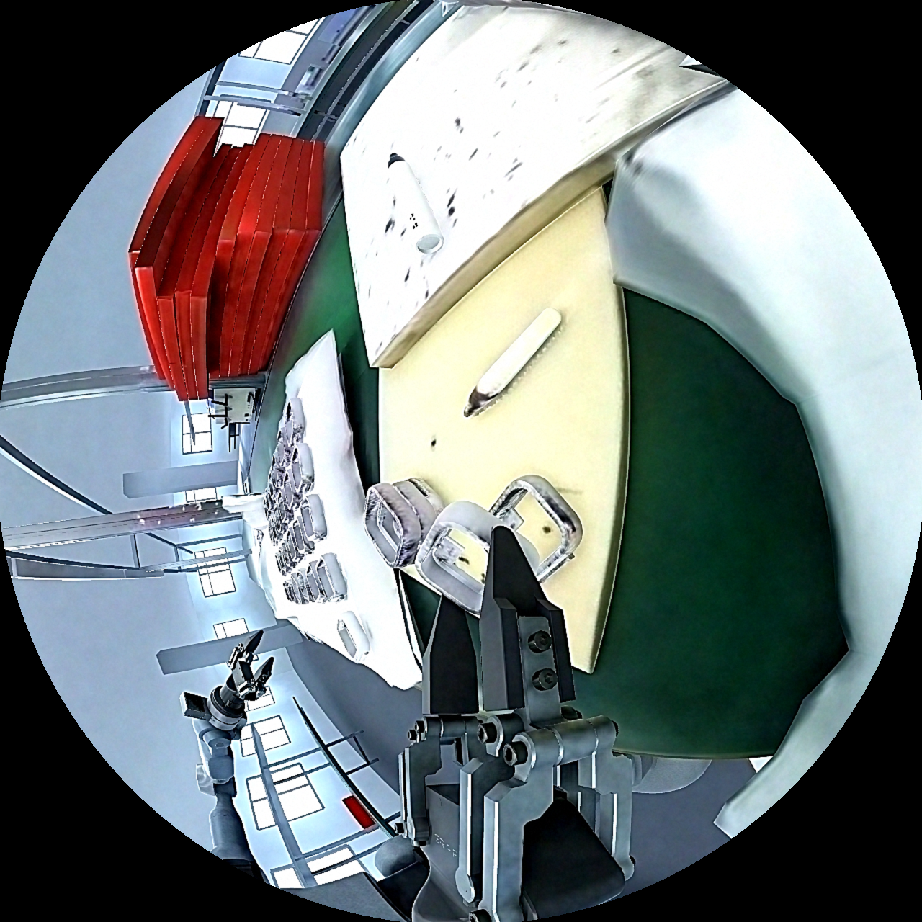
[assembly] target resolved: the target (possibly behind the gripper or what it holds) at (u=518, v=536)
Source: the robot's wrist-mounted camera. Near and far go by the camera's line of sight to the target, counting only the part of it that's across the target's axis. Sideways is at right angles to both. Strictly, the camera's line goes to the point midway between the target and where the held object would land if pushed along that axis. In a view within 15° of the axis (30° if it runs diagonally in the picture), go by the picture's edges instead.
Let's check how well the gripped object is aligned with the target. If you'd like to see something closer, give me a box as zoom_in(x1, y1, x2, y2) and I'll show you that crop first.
zoom_in(350, 440, 580, 670)
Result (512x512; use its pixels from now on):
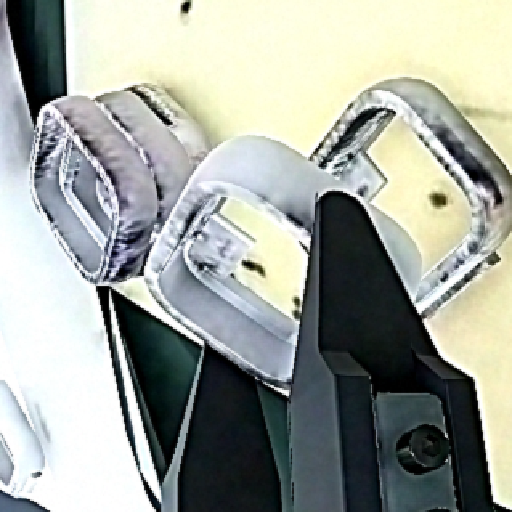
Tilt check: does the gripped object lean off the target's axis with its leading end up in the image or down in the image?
up
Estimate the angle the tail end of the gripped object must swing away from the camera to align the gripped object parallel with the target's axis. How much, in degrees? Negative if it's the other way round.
2
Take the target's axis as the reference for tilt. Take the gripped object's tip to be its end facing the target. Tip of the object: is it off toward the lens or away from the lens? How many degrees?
Away from the lens, 2°
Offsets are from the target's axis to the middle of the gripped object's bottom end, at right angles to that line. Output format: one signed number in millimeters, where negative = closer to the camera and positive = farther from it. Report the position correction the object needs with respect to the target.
-2.1
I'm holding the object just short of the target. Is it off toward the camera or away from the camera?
It's off away from the camera.
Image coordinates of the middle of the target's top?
[375, 214]
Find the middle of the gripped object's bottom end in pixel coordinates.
[285, 257]
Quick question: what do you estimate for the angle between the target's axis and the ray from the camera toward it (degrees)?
41
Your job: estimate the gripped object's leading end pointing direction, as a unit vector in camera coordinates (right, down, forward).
[0.47, -0.46, 0.75]
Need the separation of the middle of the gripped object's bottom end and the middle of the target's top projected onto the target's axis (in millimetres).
25.6
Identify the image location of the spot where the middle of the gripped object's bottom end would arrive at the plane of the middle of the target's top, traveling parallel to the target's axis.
[370, 220]
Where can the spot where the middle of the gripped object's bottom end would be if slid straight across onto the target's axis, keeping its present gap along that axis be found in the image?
[290, 251]
